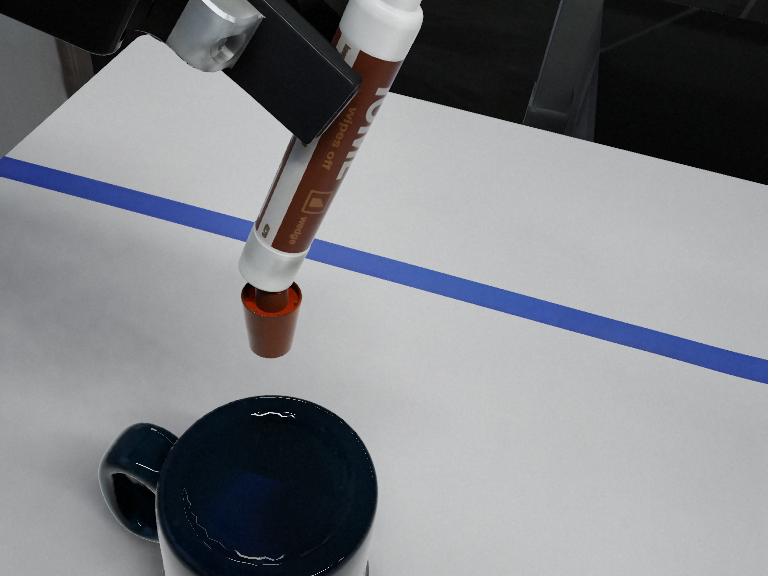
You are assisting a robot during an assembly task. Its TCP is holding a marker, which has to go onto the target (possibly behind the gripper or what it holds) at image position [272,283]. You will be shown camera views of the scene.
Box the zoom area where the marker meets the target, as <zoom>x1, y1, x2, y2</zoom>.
<zoom>190, 160, 340, 310</zoom>
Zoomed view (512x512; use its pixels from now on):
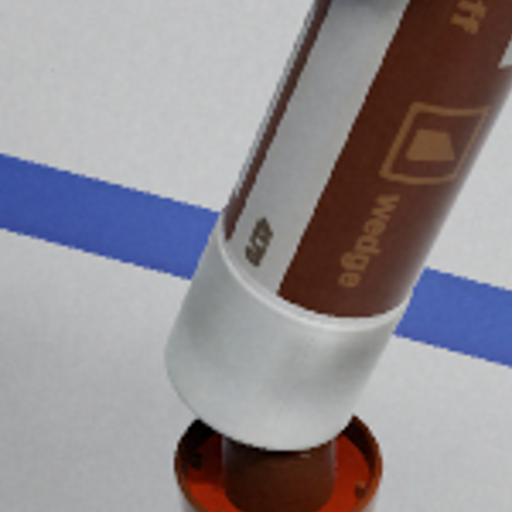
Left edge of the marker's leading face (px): (163, 354)
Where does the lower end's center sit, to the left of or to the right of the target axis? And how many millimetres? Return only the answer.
Left, 1.9 mm
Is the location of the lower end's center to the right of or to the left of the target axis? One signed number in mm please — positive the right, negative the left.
-1.9
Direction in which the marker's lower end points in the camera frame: [-0.41, 0.66, 0.63]
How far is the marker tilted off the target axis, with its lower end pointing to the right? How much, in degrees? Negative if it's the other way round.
-17.4
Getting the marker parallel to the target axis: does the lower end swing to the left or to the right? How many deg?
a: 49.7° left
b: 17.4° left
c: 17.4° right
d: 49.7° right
c
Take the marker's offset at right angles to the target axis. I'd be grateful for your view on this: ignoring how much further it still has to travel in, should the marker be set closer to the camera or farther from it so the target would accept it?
closer
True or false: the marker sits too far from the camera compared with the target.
True
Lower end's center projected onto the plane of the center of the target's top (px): (259, 403)
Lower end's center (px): (259, 377)
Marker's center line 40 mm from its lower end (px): (415, 41)
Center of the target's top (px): (280, 420)
